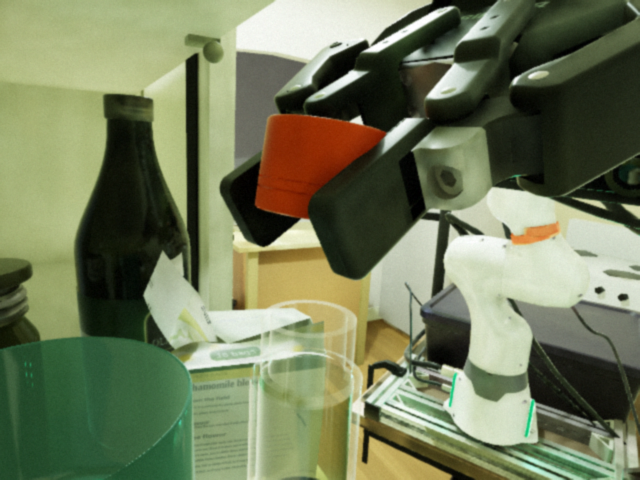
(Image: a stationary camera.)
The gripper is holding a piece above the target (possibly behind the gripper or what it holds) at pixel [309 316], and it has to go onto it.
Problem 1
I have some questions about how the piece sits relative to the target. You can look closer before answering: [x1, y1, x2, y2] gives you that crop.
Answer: [140, 110, 430, 400]
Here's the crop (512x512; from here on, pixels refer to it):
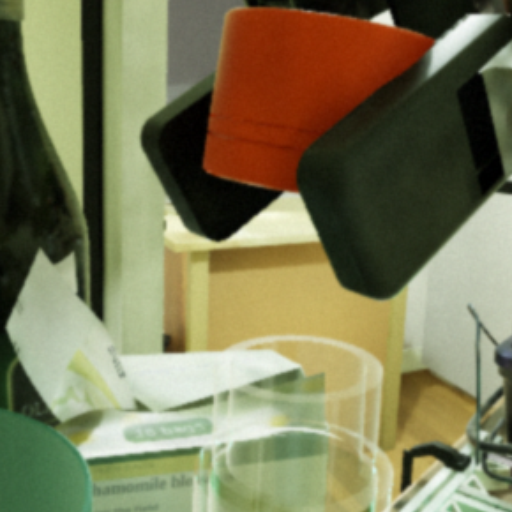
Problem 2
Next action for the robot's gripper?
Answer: Tilt the piece's tail end 6° left and 4° toward the camera, pivoting on its lower end. Then slide it straight on.
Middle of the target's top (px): (299, 365)
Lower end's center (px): (310, 185)
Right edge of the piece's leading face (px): (416, 201)
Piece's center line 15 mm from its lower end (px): (326, 82)
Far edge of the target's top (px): (300, 335)
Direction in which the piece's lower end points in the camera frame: [-0.16, 0.98, 0.14]
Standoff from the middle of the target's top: 28.2 mm
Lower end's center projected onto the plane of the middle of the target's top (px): (301, 365)
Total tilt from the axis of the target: 7°
